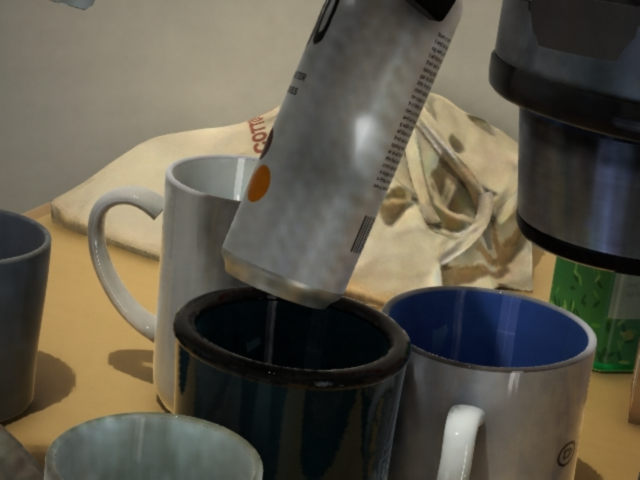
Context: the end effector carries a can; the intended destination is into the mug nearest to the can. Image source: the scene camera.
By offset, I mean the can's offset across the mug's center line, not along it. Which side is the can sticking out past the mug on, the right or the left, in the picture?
left
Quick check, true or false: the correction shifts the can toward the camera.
False
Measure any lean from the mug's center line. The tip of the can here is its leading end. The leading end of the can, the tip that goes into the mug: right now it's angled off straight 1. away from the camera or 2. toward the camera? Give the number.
2
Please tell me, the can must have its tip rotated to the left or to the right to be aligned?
To the right.
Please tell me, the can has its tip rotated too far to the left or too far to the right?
Too far to the left.
